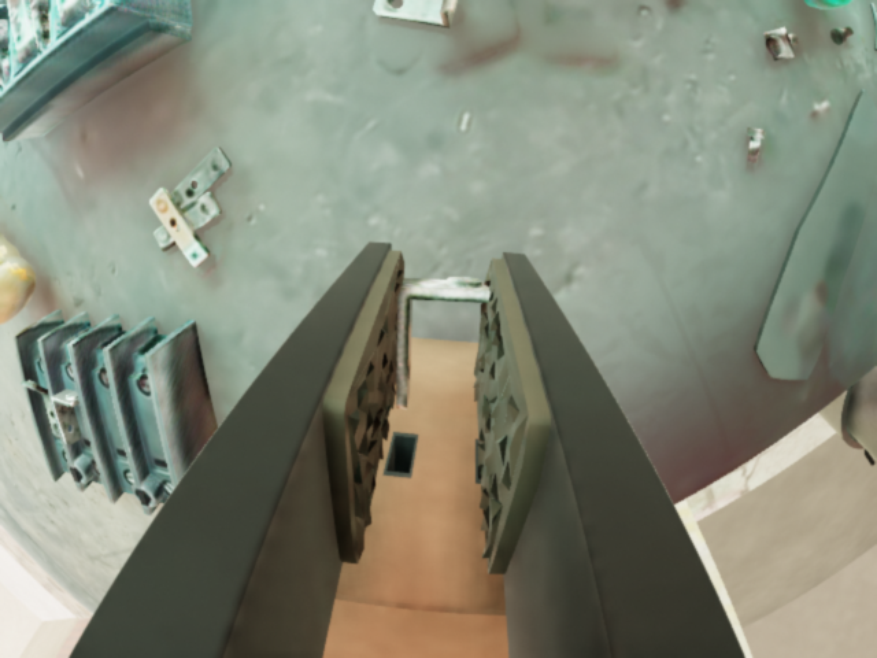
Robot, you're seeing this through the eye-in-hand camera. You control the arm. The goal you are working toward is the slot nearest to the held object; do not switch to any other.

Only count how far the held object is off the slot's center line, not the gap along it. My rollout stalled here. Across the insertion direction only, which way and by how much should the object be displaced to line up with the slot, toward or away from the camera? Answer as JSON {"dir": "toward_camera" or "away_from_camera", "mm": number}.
{"dir": "away_from_camera", "mm": 3.1}

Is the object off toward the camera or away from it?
toward

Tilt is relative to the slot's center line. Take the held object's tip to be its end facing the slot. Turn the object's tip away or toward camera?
away

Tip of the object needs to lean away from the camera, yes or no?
Yes
